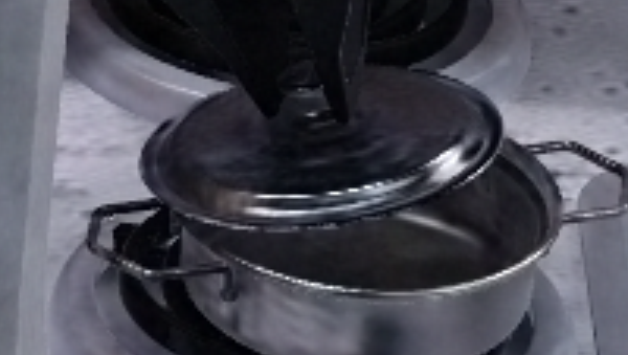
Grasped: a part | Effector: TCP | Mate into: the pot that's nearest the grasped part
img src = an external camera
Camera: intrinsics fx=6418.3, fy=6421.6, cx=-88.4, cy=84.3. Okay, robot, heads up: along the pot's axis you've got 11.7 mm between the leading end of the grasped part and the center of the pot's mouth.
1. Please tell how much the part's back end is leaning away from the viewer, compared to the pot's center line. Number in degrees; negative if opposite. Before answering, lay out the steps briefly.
Lower end at (321, 148)
20 mm back along its center line: (312, 76)
If it were straight, that would be at (328, 78)
The difference has a component of 2.0 px away from the viewer
At about 1.94 px/mm, that's 2.0 / 1.94 = 1.0 mm
Its back end leans asin(1.0 / 20) = 3° that way, so its lower end points toward the viewer
So: +3

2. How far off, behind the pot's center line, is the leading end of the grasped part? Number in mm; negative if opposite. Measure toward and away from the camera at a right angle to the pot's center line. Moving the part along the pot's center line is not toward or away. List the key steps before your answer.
Lower end at (321, 148), pot at (364, 190)
Gap along the axis ≈ 11.7 mm
Pushed straight in, it lands at (317, 188)
Its miss has a component of 2.8 px toward the viewer
Scale that way ≈ 1.98 px/mm
Offset = 2.8 / 1.98 = 1.4 mm
So: -1.4

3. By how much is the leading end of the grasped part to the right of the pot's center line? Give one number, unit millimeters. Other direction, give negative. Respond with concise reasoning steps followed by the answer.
Lower end at (321, 148), pot at (364, 190)
Gap along the axis ≈ 11.7 mm
Pushed straight in, it lands at (317, 188)
Its miss has a component of 46.5 px to the left
Scale that way ≈ 4.01 px/mm
Offset = 46.5 / 4.01 = 11.6 mm
So: -11.6

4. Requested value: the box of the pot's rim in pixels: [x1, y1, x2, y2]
[175, 96, 553, 288]

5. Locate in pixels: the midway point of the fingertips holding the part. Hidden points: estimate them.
(310, 102)

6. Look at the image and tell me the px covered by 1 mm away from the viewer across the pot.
2.0

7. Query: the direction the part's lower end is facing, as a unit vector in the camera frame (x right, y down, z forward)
[0.14, 0.90, 0.42]

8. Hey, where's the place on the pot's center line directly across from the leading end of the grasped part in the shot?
(368, 150)
